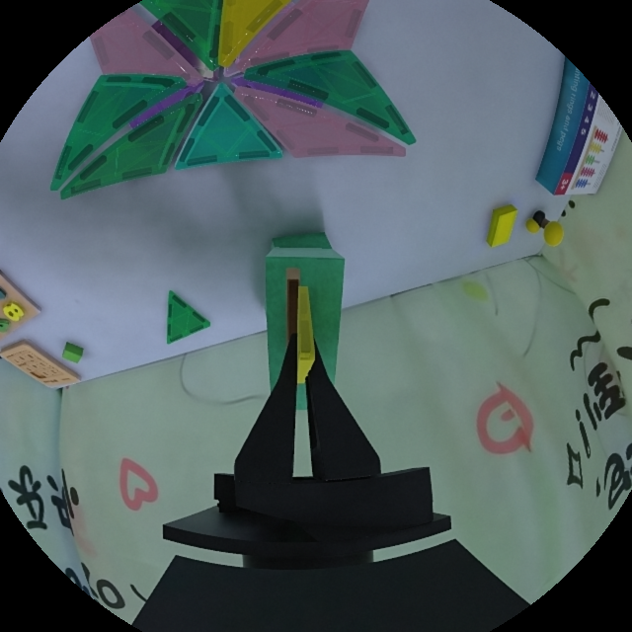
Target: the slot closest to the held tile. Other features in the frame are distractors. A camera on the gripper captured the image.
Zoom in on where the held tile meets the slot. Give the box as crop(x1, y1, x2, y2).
crop(210, 200, 460, 450)
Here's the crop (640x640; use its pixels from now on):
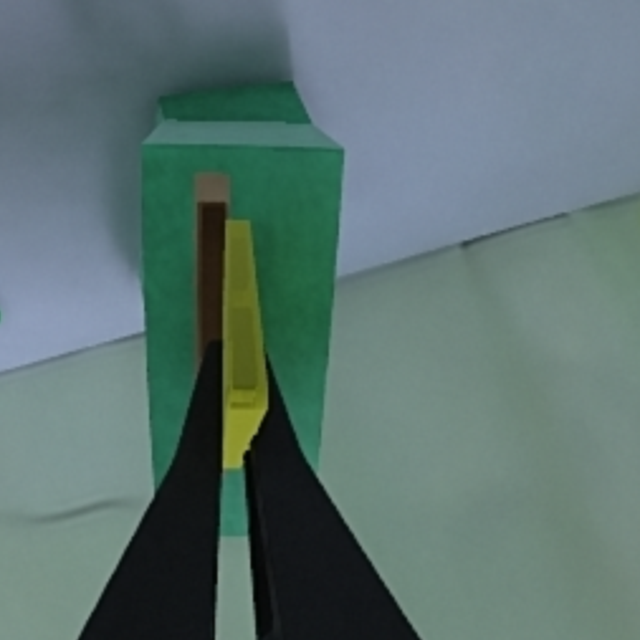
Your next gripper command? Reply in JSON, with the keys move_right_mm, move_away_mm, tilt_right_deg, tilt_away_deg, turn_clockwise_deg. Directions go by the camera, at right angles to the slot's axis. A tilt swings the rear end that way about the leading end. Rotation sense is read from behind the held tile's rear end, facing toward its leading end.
{"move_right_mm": -5.8, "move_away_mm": -1.7, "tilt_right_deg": 0, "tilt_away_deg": -4, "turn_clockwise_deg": 0}
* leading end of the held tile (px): (233, 353)
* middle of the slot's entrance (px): (210, 342)
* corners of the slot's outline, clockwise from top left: (196, 201), (227, 201), (223, 459), (198, 458)
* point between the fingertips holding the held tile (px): (232, 350)
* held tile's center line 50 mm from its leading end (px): (237, 487)
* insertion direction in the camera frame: [-0.07, -0.36, 0.93]
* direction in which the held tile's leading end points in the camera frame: [-0.06, -0.42, 0.90]
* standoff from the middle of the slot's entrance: 3.1 mm
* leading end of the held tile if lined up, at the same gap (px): (210, 347)
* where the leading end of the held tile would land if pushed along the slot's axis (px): (233, 348)
